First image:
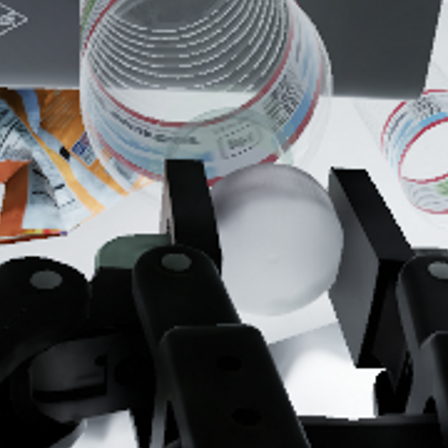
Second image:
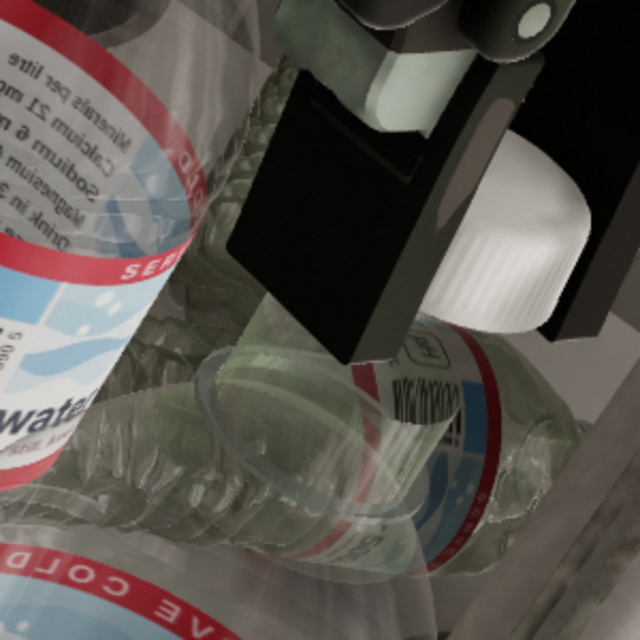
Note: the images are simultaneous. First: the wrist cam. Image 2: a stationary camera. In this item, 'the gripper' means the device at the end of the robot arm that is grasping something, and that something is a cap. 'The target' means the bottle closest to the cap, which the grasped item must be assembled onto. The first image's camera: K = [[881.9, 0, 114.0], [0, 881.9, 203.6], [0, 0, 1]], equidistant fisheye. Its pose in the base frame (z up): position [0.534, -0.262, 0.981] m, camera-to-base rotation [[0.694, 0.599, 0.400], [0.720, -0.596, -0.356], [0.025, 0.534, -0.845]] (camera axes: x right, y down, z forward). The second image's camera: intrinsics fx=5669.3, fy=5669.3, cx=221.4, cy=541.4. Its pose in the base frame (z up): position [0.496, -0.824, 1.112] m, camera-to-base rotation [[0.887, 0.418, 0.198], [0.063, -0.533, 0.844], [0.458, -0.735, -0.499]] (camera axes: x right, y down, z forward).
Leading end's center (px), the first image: (264, 228)
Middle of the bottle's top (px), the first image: (228, 169)
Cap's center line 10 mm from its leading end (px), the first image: (272, 255)
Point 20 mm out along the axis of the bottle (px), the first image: (242, 222)
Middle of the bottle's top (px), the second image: (315, 428)
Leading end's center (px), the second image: (436, 255)
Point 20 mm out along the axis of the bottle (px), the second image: (404, 286)
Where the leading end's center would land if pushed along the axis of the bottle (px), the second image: (333, 419)
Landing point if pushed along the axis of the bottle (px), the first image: (246, 166)

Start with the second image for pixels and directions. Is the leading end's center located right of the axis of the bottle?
Yes

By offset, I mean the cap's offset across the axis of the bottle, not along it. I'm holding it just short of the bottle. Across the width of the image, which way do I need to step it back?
To the left.

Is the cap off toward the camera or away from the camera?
away from the camera

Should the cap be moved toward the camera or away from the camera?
toward the camera

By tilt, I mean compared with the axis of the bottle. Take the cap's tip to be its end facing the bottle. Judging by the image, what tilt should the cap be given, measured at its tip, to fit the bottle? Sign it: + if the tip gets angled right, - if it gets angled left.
-4.5°

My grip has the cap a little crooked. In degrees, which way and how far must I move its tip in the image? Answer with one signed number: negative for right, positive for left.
4.5°
